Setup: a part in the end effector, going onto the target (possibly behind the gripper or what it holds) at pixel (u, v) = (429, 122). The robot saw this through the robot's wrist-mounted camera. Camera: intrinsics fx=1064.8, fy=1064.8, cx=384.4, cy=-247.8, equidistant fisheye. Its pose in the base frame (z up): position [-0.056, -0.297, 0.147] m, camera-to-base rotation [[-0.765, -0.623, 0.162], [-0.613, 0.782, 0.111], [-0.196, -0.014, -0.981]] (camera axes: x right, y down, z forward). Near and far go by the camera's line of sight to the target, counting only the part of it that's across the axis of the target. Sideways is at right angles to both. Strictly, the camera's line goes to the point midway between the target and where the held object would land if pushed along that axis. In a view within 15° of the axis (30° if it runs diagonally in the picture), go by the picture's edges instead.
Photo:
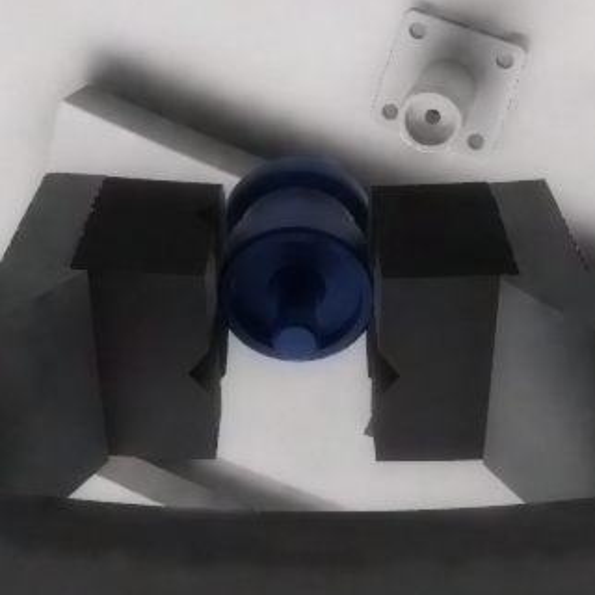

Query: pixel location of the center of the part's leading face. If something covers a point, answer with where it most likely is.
(298, 223)
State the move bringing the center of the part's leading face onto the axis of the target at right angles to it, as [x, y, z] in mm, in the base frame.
[-5.8, -4.3, 0.0]
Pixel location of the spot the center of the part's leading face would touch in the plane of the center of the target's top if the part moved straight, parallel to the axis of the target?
(371, 116)
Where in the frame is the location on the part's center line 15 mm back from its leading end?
(296, 297)
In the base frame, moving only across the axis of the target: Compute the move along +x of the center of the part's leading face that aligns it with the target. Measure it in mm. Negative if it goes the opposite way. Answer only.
-6
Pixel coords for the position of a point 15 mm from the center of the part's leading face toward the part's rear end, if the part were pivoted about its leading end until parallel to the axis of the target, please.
(248, 294)
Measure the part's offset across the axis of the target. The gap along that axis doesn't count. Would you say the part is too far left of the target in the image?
Yes
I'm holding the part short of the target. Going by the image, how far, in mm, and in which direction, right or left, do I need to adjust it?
7 mm, right
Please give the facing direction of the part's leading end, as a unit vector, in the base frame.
[0.20, 0.16, -0.97]
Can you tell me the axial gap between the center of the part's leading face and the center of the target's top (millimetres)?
33
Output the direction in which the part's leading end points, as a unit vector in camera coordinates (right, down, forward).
[-0.07, 0.01, 1.00]
